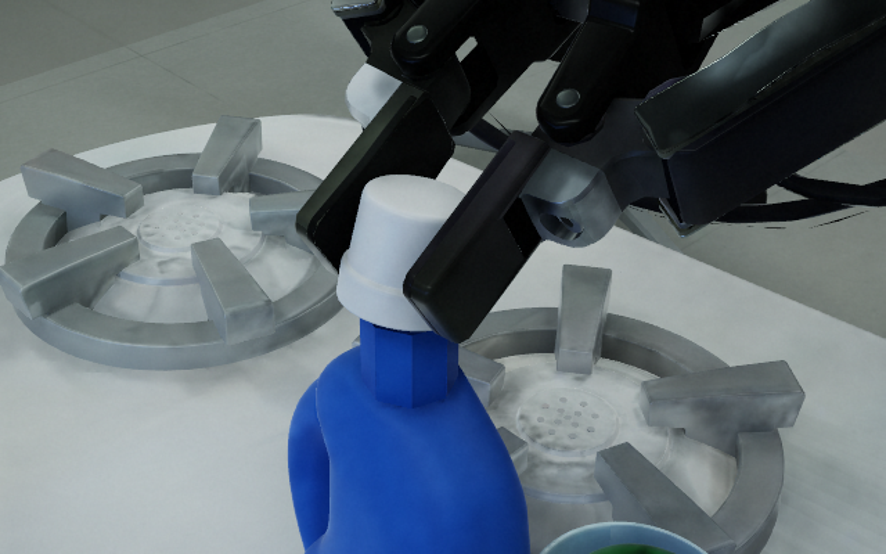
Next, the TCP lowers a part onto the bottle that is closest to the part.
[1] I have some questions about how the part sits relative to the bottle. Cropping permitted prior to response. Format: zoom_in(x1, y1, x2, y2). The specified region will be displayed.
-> zoom_in(260, 110, 540, 390)
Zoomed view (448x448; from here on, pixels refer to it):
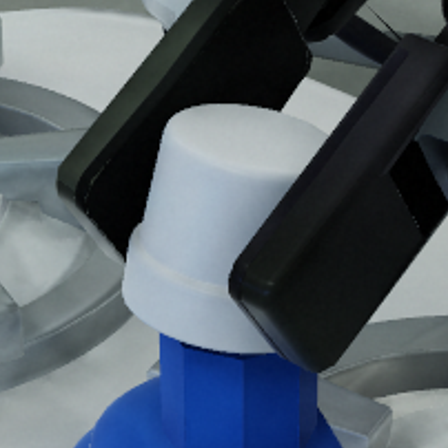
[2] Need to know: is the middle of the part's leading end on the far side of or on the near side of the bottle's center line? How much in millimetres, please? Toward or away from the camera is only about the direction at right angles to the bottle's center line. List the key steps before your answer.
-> Leading end at [223, 305], bottle at [239, 311]
Gap along the axis ≈ 4.1 mm
Pushed straight on, it lands at [223, 331]
Its miss has a component of 20.0 px to the near side
Scale that way ≈ 4.67 px/mm
Offset = 20.0 / 4.67 = 4.3 mm
Answer: 4.3 mm to the near side
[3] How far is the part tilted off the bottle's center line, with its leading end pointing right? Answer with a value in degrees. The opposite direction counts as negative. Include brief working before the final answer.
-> Leading end at [223, 305]
20 mm back along its center line: [250, 158]
If it were straight, that would be at [222, 168]
The difference has a component of 28.3 px right
At about 8.43 px/mm, that's 28.3 / 8.43 = 3.4 mm
Its back end leans asin(3.4 / 20) = 10° that way, so its leading end points left
Answer: -10
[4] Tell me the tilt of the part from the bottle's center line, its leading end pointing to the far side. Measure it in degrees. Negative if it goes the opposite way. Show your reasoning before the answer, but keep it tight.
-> If it were straight, the part would be seen about 54° from end-on
It's seen about 64° from end-on
Its back end leans 64 - 54 = 10° to the far side, so its leading end points to the near side
Answer: -10
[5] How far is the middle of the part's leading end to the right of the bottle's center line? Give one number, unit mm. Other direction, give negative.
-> -2.0
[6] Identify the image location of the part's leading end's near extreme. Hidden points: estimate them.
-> [226, 353]
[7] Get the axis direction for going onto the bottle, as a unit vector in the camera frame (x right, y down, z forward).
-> [-0.01, 0.82, 0.57]
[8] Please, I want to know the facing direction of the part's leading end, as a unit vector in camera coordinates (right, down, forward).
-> [-0.18, 0.89, 0.42]
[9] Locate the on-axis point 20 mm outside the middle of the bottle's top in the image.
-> [239, 178]
